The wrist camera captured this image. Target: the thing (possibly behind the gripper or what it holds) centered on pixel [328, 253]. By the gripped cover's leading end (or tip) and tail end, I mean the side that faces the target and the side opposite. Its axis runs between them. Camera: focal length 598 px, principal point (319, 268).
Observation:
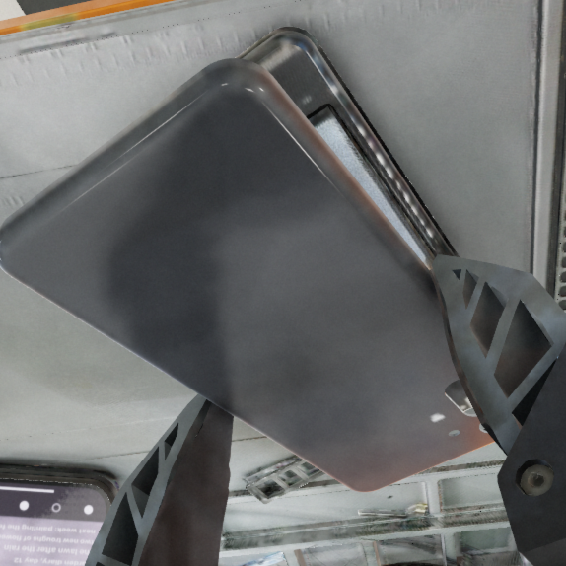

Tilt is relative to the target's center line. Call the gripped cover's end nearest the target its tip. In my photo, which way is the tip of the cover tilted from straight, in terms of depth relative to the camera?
Toward the camera
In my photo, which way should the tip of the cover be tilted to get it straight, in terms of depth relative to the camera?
Away from the camera
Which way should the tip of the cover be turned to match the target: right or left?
Right
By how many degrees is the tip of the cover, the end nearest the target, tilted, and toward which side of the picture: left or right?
5° to the left
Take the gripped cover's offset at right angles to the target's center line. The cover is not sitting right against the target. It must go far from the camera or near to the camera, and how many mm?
Near to the camera, by 7.4 mm.
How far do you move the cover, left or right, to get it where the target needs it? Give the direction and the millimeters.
2.7 mm right
